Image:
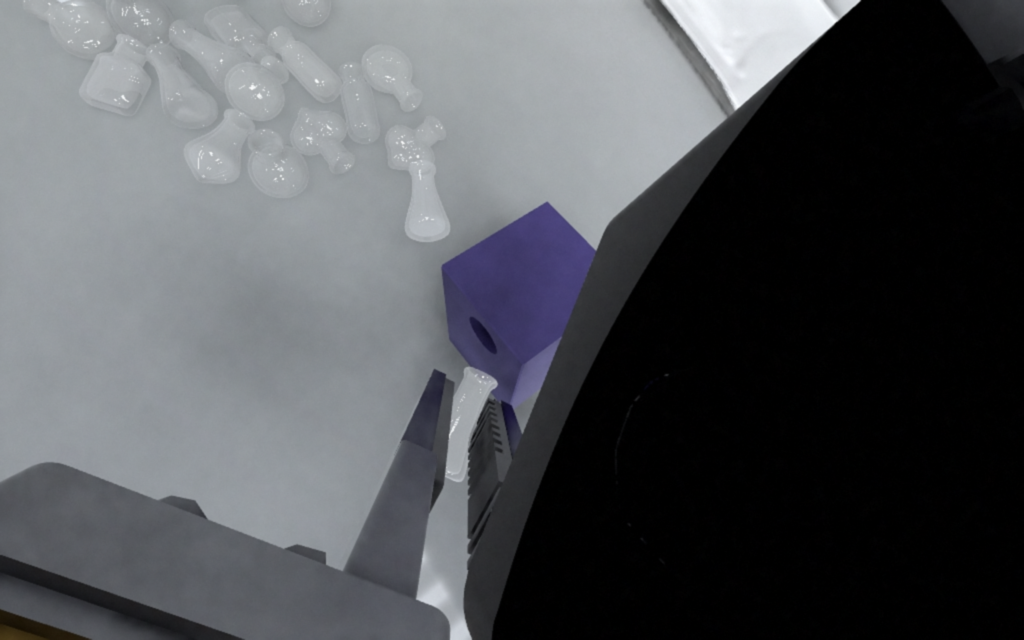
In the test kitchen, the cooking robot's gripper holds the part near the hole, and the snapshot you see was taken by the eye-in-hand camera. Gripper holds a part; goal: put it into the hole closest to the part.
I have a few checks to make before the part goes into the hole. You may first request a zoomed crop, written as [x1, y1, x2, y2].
[380, 260, 580, 460]
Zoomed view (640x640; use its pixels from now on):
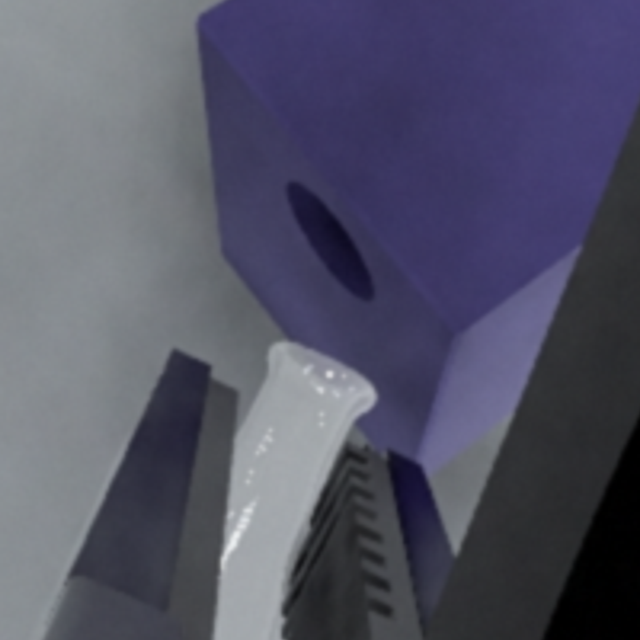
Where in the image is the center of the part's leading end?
(326, 367)
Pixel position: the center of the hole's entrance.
(329, 241)
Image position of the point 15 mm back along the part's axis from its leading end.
(247, 524)
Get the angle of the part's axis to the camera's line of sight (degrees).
76.2°
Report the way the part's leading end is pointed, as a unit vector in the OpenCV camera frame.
[0.42, -0.83, 0.37]
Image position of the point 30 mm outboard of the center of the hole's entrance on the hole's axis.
(17, 456)
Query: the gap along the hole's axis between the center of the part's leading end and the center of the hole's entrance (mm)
4.6 mm
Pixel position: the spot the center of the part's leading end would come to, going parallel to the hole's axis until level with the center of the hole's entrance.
(368, 337)
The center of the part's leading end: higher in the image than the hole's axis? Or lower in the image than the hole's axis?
lower
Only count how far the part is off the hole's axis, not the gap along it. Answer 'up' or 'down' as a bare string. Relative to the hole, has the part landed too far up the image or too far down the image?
down
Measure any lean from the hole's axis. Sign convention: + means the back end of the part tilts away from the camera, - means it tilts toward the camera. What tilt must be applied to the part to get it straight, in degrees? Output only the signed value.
+4.6
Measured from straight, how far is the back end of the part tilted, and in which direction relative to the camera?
4.6°, toward the camera
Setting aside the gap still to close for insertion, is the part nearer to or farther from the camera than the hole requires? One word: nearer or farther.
farther
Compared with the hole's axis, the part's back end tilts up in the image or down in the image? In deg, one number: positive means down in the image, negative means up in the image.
26.5
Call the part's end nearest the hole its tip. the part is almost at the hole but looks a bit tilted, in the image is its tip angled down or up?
its tip is angled up.
